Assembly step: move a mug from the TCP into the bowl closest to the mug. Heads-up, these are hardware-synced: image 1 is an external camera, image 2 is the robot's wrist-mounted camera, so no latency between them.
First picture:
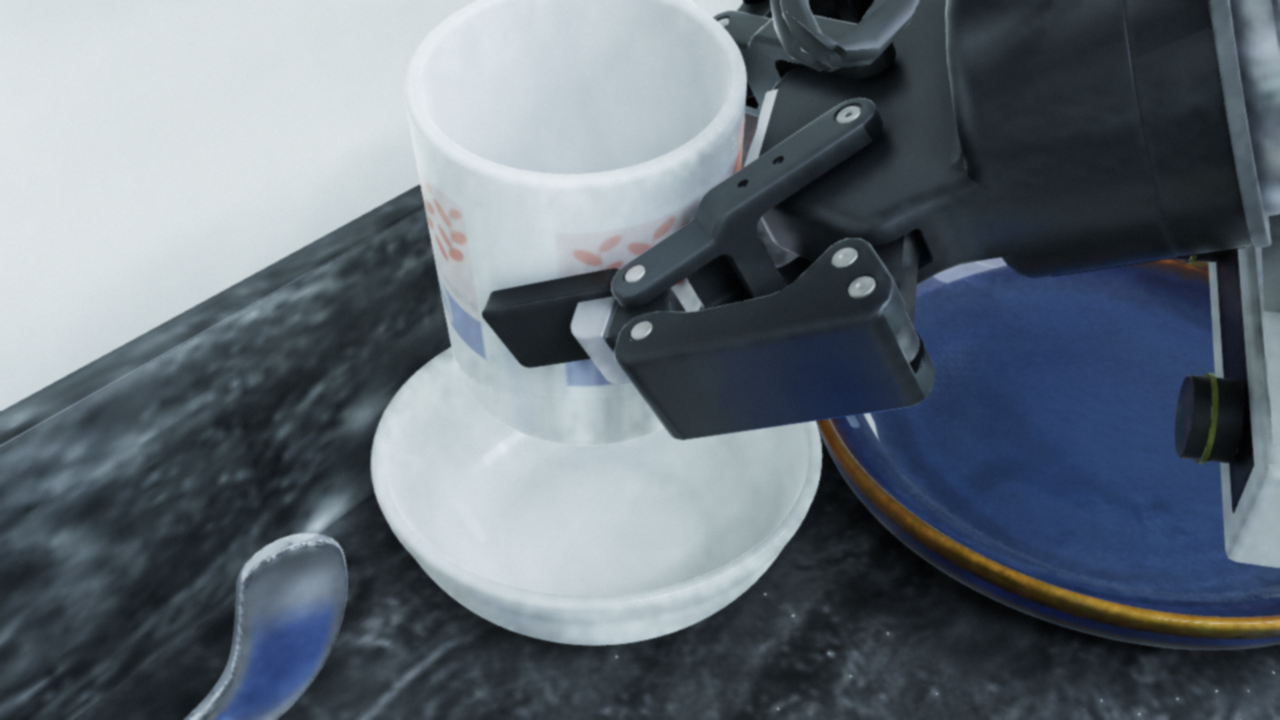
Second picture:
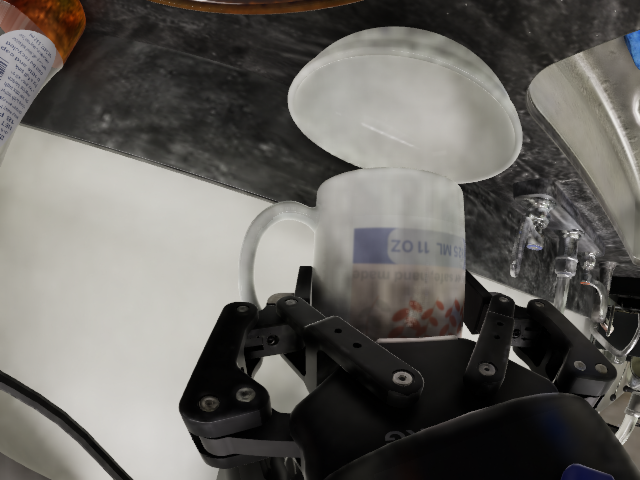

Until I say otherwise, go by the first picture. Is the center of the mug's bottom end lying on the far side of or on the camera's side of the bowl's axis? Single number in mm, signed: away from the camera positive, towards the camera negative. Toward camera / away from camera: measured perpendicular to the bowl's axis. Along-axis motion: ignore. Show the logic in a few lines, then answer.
The first picture: leading end at (591, 338), bowl at (596, 434)
The second picture: leading end at (390, 194), bowl at (401, 136)
Let g be the gap along the axis, d the offset away from the first picture's camera, and s the offset to the right in the first picture
s ≈ -1.1 mm
In the first picture it looks 28.5 mm out along the axis: 0.76 g + 0.65 d = 28.5
In the second picture it looks 0.3 mm across the axis (right is positive): -0.99 d - 0.15 s = 0.3
Solving: g = 37.6 mm, d = -0.1 mm
So: -0.1

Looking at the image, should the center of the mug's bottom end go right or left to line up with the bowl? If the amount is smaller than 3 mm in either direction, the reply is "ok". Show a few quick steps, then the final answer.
Leading end at (591, 338), bowl at (596, 434)
Gap along the axis ≈ 37.5 mm
Pushed straight in, it lands at (593, 434)
Its miss has a component of 3.6 px left
Scale that way ≈ 3.16 px/mm
Offset = 3.6 / 3.16 = 1.1 mm
So: ok

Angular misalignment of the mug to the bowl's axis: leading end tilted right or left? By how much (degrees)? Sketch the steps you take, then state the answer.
Leading end at (591, 338)
50 mm back along its center line: (583, 213)
If it were straight, that would be at (587, 190)
The difference has a component of 4.0 px left
At about 3.71 px/mm, that's 4.0 / 3.71 = 1.1 mm
Its rear end leans asin(1.1 / 50) = 1° that way, so its leading end points right
So: right, 1°

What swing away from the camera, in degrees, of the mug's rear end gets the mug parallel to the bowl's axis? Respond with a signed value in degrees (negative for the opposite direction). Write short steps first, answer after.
If it were straight, the mug would be seen about 54° from end-on
It's seen about 42° from end-on
Its rear end leans 54 - 42 = 12° towards the camera, so its leading end points away from the camera
So: 12
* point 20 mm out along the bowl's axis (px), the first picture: (595, 384)
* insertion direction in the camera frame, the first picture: [-0.01, 0.80, 0.60]
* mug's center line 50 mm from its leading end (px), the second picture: (388, 285)
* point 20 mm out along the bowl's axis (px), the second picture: (395, 166)
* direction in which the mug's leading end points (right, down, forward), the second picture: [0.06, -0.99, 0.15]
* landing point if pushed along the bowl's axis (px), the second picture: (402, 137)

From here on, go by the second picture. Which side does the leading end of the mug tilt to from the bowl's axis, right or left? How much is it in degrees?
left, 12°

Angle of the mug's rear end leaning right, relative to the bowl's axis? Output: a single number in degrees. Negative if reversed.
12
